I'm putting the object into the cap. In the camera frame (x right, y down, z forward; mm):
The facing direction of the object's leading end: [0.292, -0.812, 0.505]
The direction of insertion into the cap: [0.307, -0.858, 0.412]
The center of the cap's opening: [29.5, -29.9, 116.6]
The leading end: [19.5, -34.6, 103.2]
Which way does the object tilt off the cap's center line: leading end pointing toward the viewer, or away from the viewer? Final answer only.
Away

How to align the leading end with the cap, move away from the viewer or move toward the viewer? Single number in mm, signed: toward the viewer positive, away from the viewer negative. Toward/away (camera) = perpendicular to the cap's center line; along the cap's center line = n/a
-14

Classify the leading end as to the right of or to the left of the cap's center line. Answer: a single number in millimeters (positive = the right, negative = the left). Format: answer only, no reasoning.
-9

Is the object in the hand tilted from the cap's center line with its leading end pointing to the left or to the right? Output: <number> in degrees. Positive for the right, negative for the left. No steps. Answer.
-0.8
